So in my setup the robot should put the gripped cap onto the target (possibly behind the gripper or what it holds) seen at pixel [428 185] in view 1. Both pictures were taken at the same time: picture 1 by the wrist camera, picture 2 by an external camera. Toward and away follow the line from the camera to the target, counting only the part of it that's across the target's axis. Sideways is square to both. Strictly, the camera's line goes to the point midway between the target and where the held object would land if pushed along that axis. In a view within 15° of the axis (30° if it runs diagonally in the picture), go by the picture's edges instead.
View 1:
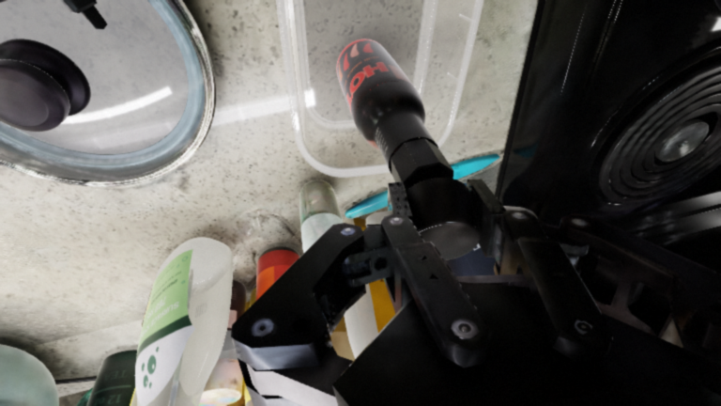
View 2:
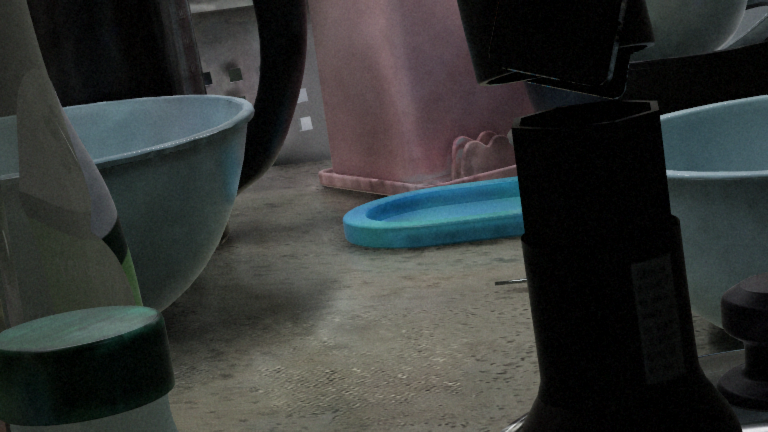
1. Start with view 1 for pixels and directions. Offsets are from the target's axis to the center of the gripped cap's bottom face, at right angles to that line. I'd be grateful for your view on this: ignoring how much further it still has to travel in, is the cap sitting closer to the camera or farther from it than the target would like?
farther
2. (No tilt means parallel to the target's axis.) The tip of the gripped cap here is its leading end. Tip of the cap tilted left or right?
Right
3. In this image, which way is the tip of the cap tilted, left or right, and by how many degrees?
Right, 13 degrees
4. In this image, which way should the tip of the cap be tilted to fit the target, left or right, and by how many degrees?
Left, 13 degrees
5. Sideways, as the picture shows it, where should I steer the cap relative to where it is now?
Further right
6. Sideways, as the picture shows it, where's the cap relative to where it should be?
Too far left
